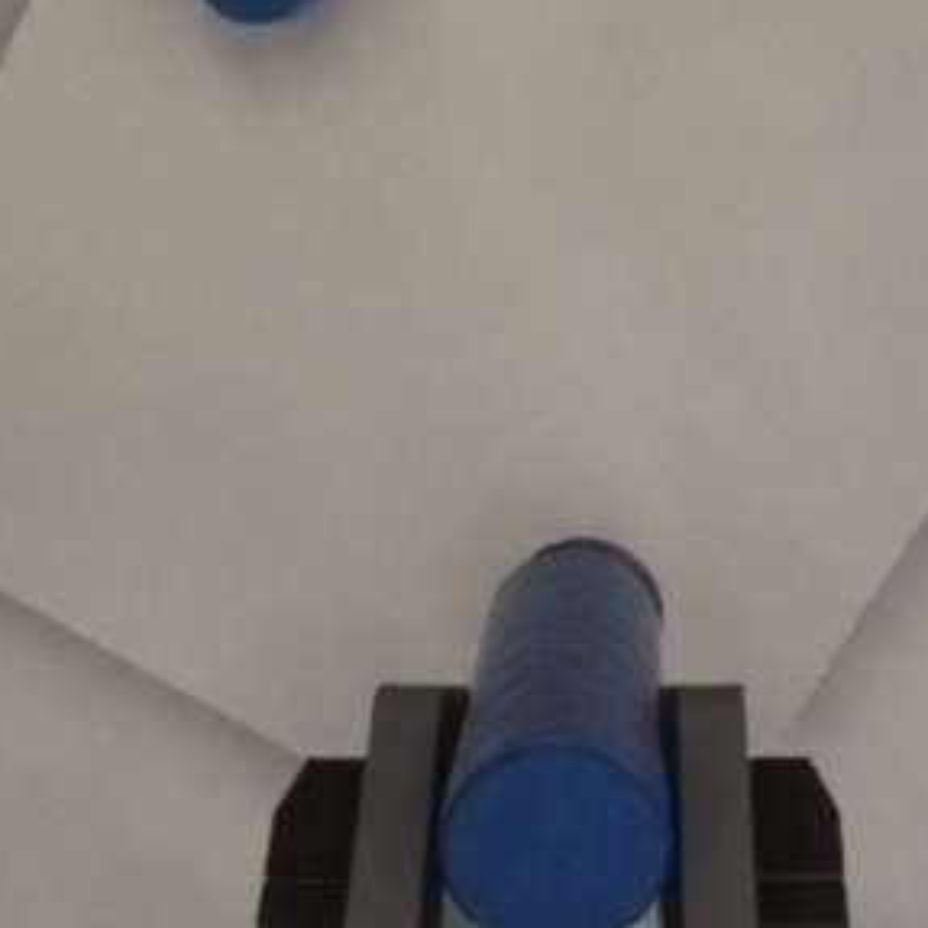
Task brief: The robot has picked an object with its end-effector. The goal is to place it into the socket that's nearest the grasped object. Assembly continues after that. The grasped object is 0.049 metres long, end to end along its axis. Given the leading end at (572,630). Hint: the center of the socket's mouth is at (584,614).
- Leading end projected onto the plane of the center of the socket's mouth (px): (601,546)

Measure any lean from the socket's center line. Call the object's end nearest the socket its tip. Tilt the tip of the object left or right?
Right
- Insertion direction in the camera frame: [0.03, -0.31, 0.95]
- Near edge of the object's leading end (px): (599,551)

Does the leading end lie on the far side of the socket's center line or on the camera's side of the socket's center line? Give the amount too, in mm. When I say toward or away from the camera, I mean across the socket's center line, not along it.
Camera's side, 7.8 mm

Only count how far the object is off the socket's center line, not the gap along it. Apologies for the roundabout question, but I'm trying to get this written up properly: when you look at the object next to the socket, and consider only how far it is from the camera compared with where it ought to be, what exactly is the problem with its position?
It's too close to the camera
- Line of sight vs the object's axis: 18 degrees
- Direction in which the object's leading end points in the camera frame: [-0.04, -0.33, 0.94]
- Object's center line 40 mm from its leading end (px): (558,804)
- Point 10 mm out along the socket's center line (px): (574,642)
